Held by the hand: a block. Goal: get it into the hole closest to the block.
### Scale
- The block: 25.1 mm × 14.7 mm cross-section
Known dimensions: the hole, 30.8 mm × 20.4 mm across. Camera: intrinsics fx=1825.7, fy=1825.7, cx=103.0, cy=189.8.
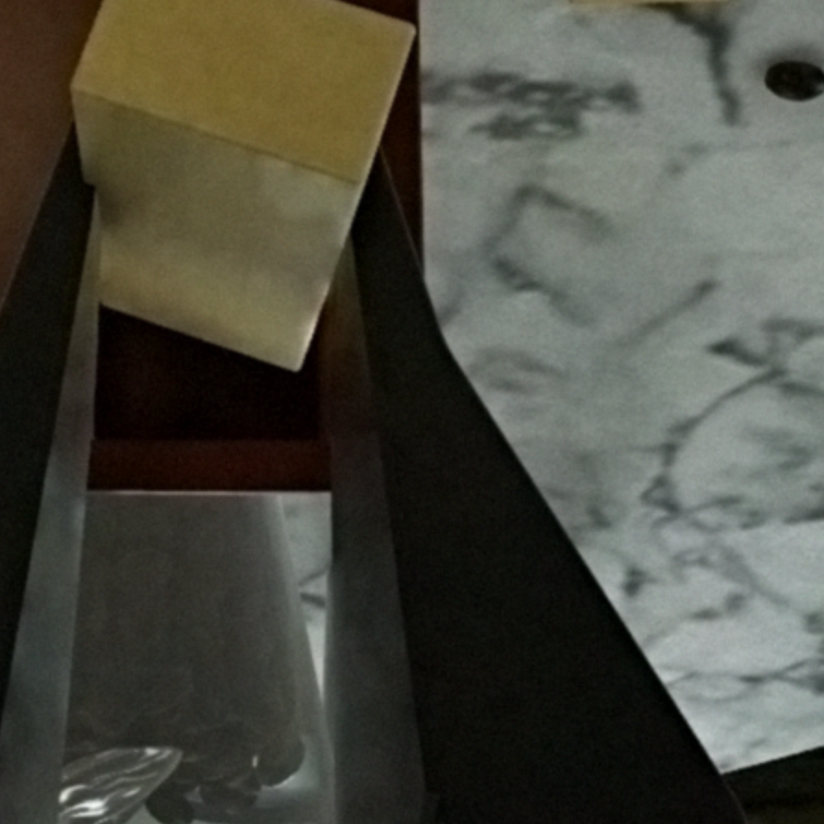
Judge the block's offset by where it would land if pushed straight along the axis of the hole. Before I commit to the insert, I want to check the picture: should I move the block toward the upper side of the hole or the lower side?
Move it toward the lower side in the picture.
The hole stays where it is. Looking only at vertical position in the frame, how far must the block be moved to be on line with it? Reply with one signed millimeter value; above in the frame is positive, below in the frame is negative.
-8 mm
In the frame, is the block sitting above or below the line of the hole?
Above
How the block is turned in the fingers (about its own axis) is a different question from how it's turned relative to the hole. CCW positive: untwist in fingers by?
+17°
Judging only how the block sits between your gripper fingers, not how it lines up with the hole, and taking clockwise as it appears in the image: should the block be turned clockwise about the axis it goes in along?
No
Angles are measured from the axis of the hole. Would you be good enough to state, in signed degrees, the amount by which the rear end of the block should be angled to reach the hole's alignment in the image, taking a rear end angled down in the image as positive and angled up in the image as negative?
+9°
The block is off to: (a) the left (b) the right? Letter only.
b
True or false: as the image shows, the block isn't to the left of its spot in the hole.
True
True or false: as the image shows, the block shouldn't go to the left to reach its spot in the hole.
False
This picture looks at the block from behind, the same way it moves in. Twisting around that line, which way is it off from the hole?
Clockwise.
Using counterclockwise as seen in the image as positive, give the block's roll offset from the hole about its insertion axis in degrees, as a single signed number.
-19
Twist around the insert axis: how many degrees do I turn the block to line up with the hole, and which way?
19°, counterclockwise
